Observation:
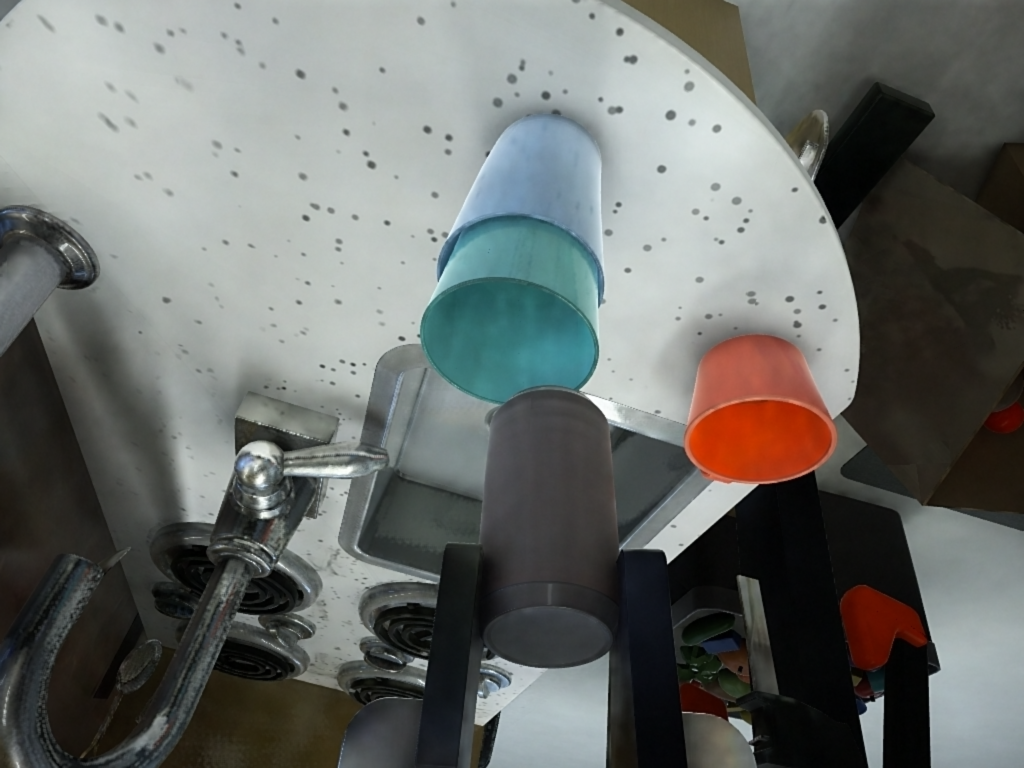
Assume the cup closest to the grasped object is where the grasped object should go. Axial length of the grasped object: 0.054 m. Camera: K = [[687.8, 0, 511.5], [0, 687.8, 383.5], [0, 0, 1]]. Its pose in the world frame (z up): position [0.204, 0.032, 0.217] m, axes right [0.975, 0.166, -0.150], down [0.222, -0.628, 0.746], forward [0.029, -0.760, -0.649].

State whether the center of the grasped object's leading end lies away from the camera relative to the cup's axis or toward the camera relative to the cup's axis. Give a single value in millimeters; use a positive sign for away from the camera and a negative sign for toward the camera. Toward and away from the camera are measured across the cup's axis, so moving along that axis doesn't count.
-4.8
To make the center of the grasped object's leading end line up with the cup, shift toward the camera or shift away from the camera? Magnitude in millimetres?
away, 4.8 mm
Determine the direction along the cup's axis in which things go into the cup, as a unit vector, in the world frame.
[0.00, 0.00, -1.00]
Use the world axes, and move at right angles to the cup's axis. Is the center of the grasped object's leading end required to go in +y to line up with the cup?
no
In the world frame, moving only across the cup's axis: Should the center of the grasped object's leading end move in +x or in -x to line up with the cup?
-x
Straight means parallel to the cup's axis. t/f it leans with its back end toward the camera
true
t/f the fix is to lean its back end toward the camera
false
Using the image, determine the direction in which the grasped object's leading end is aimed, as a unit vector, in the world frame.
[-0.09, -0.12, -0.99]
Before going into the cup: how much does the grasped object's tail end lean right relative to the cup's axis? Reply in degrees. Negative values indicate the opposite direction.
5
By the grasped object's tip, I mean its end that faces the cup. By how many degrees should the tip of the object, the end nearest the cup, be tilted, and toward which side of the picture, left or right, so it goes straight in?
5° to the right
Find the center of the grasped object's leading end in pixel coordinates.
(549, 421)
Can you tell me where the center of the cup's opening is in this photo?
(508, 347)
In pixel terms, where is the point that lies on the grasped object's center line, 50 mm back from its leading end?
(548, 619)
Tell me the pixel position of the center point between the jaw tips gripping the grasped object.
(550, 563)
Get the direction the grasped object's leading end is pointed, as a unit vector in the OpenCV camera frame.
[0.04, -0.69, 0.73]
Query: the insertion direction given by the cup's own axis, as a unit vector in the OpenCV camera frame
[0.15, -0.75, 0.65]
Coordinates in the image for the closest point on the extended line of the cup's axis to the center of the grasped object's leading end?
(491, 423)
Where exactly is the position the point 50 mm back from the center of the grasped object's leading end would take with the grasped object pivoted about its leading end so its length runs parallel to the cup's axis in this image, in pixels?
(518, 628)
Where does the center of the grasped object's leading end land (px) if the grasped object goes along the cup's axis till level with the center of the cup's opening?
(560, 344)
